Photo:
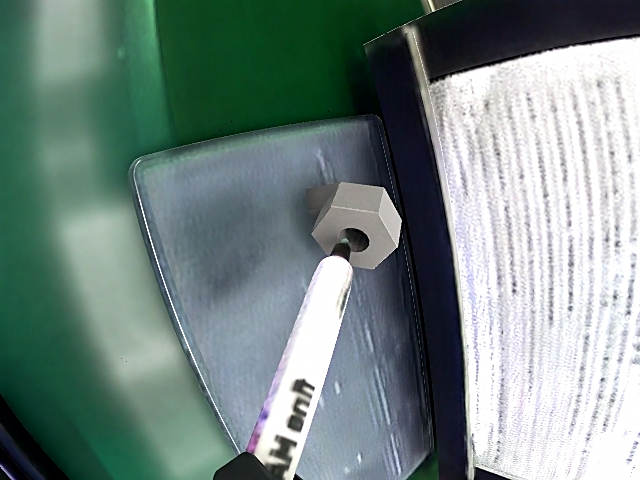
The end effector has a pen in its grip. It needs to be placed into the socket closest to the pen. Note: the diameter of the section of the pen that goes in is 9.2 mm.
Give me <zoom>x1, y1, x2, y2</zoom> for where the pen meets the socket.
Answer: <zoom>290, 190, 390, 290</zoom>
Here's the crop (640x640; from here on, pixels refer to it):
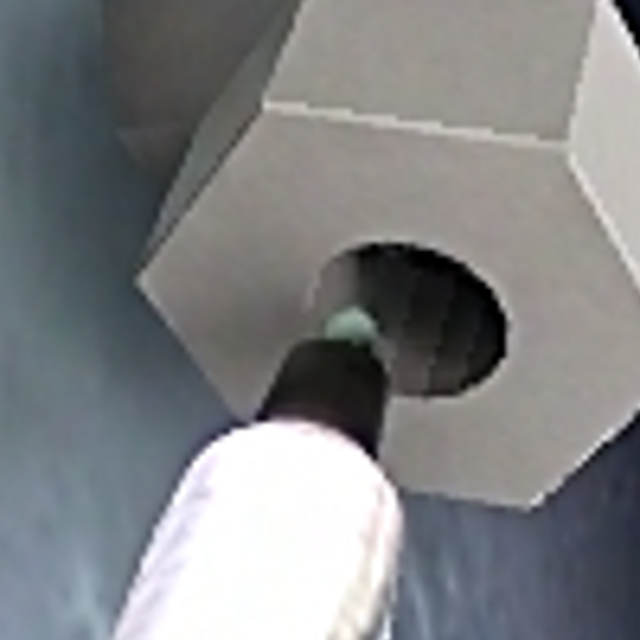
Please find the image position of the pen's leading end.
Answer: [355, 317]
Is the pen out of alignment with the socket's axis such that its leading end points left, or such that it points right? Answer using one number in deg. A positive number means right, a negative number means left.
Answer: -0.3
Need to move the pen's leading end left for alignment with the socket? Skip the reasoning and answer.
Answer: no
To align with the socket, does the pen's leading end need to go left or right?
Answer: right
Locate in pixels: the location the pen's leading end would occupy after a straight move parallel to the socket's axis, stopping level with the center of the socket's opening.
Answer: [356, 315]
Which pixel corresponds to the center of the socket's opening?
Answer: [405, 323]
